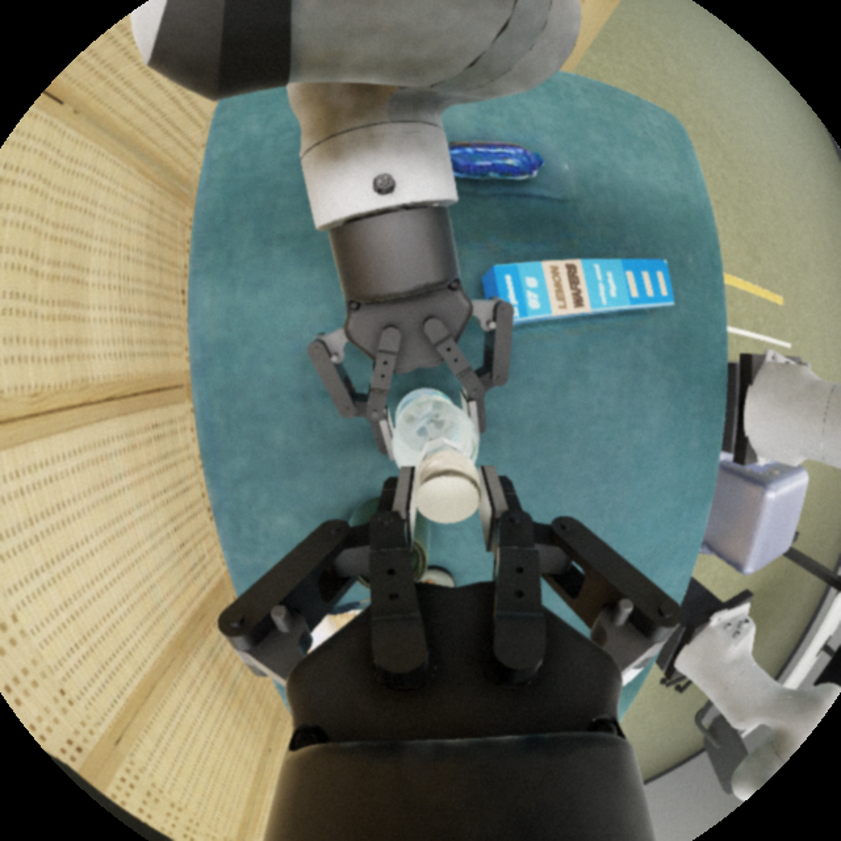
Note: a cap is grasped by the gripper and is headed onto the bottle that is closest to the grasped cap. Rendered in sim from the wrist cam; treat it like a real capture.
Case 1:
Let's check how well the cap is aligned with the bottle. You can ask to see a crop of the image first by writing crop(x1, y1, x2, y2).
crop(370, 380, 510, 520)
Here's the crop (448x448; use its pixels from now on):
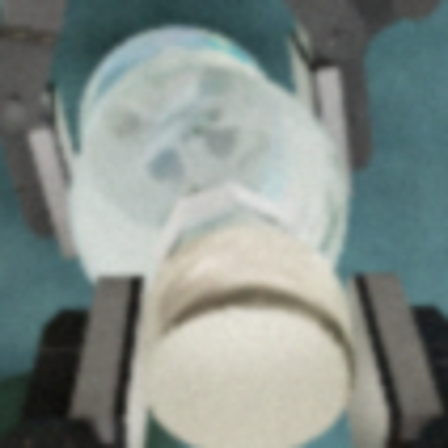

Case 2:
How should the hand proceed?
Swing the cap's rear end 10° right and 16° toward the camera, pivoting on its leading end. Then slide it straight on.
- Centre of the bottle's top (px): (234, 276)
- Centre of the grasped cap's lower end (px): (244, 306)
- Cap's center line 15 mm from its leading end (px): (248, 369)
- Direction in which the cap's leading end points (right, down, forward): [0.03, -0.48, 0.88]
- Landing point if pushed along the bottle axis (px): (234, 277)
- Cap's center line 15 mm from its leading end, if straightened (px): (257, 340)
